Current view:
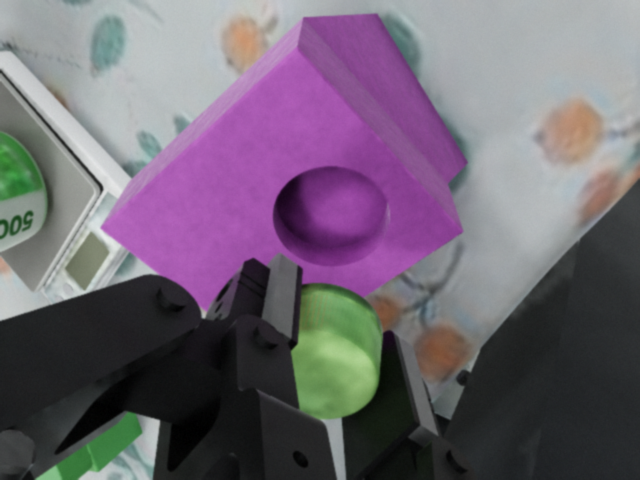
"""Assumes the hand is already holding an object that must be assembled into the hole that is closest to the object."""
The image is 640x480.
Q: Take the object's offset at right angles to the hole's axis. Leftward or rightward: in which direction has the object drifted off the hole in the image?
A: Leftward
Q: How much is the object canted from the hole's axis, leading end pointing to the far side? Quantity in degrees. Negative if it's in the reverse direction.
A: 1
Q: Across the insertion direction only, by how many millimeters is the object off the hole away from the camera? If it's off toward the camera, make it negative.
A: +13 mm
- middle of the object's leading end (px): [323, 330]
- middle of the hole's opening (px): [331, 219]
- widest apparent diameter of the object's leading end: 119 px
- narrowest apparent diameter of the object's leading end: 89 px
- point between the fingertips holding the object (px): [322, 337]
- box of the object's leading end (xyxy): [264, 282, 382, 372]
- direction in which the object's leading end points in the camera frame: [0.12, -0.54, 0.83]
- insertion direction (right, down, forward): [0.03, -0.55, 0.83]
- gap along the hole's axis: 33 mm
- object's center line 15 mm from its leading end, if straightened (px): [321, 373]
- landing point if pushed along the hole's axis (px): [325, 255]
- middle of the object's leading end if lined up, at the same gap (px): [329, 290]
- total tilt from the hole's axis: 6 deg
